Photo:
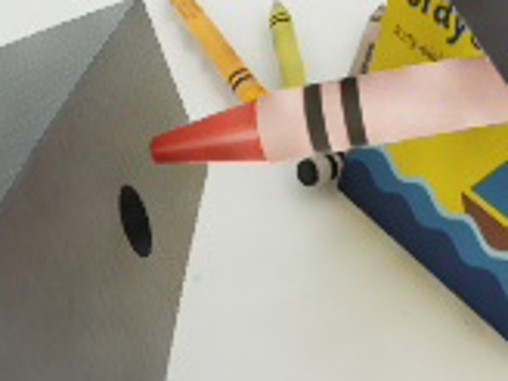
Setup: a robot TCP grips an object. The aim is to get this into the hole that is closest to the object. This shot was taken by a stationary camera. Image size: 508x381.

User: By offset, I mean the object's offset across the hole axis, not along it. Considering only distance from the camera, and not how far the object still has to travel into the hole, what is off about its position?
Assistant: It is too close to the camera

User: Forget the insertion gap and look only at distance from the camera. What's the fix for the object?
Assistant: Move it away from the camera.

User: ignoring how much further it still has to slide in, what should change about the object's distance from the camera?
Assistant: make it farther

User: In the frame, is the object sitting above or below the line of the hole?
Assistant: Above

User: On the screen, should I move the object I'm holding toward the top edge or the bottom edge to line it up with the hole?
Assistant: bottom

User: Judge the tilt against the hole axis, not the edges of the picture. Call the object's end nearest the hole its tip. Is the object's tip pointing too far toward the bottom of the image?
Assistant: No

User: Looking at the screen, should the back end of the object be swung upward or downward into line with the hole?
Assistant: upward
